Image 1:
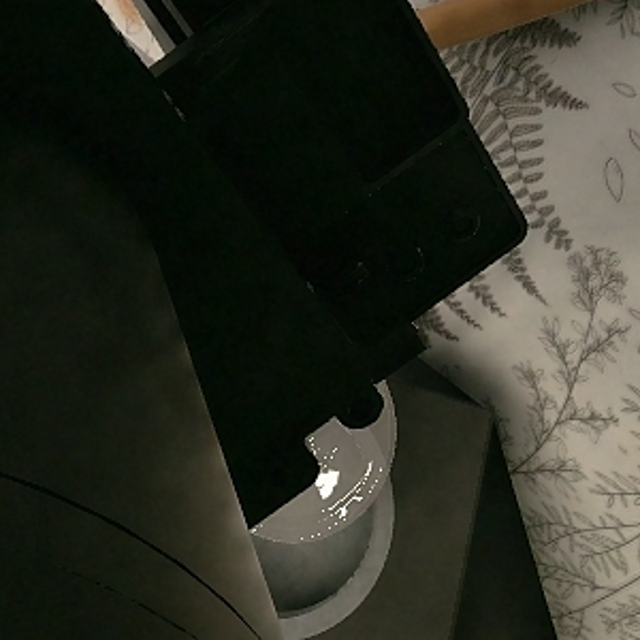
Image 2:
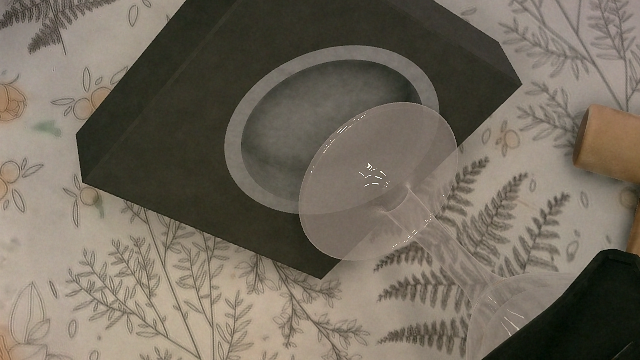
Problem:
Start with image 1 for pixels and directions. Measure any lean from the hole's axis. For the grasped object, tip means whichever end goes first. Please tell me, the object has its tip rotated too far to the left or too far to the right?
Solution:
Too far to the right.
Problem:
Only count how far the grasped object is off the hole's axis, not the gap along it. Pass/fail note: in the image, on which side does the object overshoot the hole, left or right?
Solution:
Right
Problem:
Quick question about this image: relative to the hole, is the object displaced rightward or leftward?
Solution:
It's displaced rightward.
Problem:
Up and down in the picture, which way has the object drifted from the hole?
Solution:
Up
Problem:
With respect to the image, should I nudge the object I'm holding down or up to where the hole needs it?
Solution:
down
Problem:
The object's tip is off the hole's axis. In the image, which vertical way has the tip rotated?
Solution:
Down
